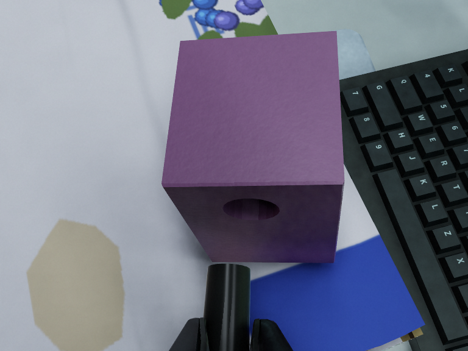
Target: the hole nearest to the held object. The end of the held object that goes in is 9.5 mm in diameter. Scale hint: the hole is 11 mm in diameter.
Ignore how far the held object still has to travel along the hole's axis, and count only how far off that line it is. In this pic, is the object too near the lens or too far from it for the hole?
Too far
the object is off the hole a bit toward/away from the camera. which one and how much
away, 11.6 mm
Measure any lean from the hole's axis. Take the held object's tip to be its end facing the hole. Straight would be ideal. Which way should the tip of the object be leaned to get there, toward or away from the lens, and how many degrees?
Away from the lens, 2°
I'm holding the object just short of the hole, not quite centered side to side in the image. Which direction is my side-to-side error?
Leftward.
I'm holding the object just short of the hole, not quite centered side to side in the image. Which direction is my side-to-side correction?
Rightward.
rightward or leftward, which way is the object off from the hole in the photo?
leftward
